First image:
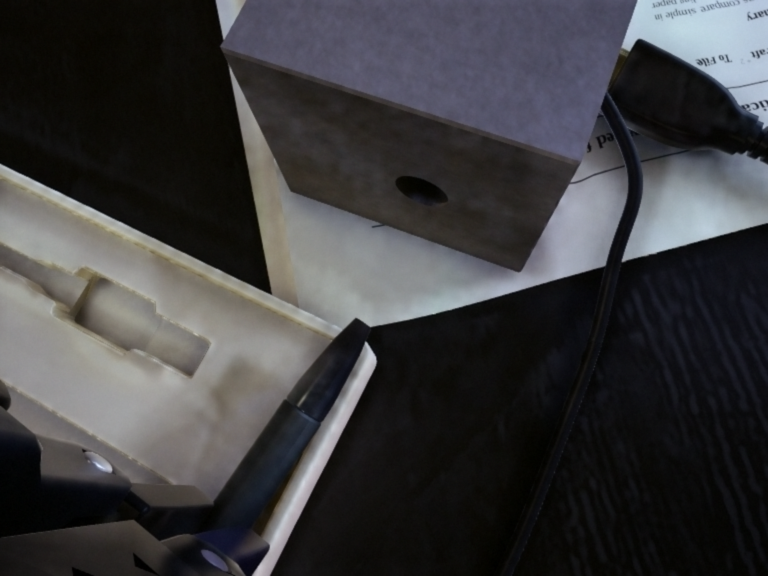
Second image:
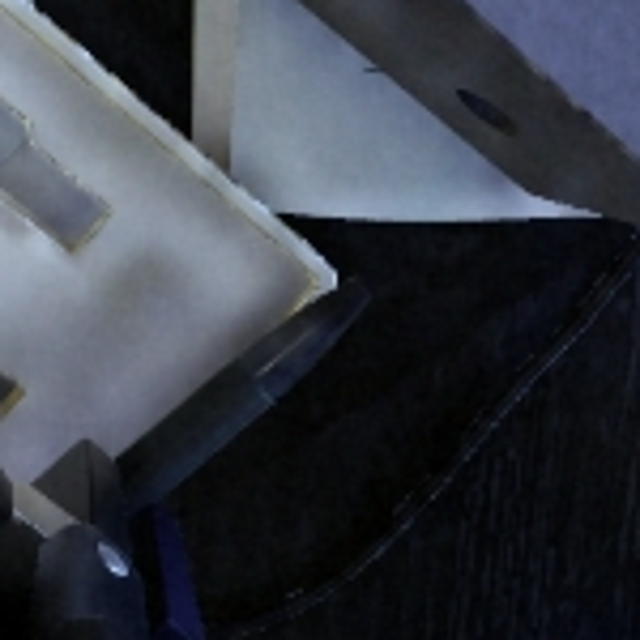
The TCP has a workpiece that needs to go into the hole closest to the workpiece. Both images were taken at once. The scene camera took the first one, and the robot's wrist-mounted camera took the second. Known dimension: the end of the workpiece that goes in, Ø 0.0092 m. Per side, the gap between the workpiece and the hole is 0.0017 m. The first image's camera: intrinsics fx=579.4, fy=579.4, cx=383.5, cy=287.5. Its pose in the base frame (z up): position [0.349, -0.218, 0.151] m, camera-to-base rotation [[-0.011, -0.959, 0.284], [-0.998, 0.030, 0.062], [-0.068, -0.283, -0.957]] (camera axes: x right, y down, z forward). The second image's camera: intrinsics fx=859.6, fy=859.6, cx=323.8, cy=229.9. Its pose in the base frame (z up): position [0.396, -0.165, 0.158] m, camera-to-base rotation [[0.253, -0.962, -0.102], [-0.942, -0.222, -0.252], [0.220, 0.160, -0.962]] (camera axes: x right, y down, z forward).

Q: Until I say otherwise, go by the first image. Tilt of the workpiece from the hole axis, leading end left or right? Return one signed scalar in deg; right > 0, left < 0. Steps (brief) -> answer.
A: Leading end at (363, 322)
30 mm back along its center line: (279, 446)
If it were straight, that would be at (304, 462)
The difference has a component of 30.3 px left
At about 5.05 px/mm, that's 30.3 / 5.05 = 6.0 mm
Its back end leans asin(6.0 / 30) = 12° that way, so its leading end points right
Final answer: +12

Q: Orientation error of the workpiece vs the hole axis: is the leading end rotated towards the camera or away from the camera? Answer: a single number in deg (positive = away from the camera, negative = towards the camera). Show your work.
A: If it were straight, the workpiece would be seen about 80° from end-on
It's seen about 86° from end-on
Its back end leans 86 - 80 = 6° away from the camera, so its leading end points towards the camera
Final answer: -6

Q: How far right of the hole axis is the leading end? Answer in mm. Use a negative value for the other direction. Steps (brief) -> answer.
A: Leading end at (363, 322), hole at (421, 191)
Gap along the axis ≈ 32.7 mm
Pushed straight in, it lands at (420, 188)
Its miss has a component of 2.5 px left
Scale that way ≈ 4.5 px/mm
Offset = 2.5 / 4.5 = 0.6 mm
Final answer: -0.6
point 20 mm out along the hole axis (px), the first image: (388, 271)
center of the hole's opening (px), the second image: (489, 114)
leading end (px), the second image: (364, 285)
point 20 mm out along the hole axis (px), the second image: (412, 218)
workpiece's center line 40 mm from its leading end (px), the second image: (164, 455)
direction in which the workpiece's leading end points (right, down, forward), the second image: [0.76, -0.65, 0.00]
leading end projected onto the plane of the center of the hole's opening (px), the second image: (492, 113)

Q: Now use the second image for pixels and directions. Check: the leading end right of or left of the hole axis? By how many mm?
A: right, 0.3 mm

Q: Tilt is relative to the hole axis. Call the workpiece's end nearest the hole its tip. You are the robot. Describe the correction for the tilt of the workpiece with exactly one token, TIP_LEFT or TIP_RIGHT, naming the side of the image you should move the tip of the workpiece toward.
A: TIP_LEFT

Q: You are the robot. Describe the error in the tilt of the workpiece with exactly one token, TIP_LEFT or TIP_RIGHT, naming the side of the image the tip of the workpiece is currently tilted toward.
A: TIP_RIGHT
